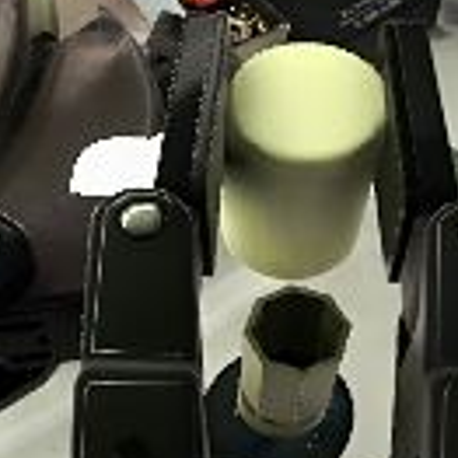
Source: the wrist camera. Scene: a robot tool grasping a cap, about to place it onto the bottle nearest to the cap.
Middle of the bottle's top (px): [298, 329]
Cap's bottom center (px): [290, 225]
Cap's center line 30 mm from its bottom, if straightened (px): [304, 120]
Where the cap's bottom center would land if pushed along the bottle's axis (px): [283, 281]
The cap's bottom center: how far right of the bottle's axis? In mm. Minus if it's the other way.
-4.2
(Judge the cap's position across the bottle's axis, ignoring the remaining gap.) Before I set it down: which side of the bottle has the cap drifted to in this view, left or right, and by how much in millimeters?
Left, 4.2 millimeters
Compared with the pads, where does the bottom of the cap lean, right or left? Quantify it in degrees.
Left, 1 degree
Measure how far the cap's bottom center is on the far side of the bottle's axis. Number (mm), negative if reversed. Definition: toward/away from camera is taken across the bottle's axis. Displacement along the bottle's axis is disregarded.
10.6
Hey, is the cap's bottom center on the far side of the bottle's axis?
Yes
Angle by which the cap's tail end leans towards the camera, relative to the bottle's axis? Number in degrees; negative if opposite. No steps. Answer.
-1
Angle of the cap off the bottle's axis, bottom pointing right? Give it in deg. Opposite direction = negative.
1
